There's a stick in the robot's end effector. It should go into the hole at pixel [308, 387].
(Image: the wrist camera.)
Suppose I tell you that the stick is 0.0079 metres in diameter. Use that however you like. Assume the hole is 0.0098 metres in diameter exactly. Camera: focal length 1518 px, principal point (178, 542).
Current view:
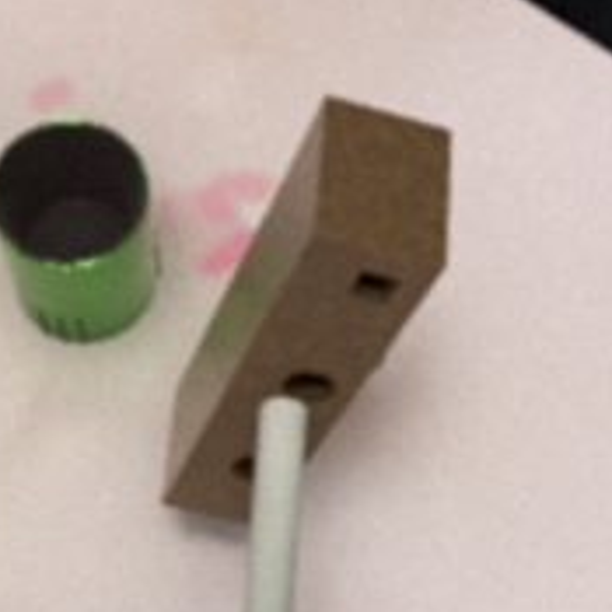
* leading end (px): (283, 407)
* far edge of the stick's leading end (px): (283, 418)
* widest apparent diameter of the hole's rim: 54 px
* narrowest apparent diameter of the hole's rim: 30 px
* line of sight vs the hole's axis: 56 degrees
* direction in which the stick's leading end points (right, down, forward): [0.09, -0.92, 0.39]
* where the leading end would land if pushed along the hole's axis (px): (289, 346)

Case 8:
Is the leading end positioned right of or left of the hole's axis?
left

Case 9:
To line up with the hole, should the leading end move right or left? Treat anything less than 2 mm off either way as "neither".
right

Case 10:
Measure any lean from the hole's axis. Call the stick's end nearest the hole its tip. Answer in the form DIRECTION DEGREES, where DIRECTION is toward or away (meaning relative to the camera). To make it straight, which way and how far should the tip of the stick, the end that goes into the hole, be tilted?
away 5

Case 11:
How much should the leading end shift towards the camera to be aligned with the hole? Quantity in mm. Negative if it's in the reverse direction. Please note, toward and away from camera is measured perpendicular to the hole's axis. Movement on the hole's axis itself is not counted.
-12.2

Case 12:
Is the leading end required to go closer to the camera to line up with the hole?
no
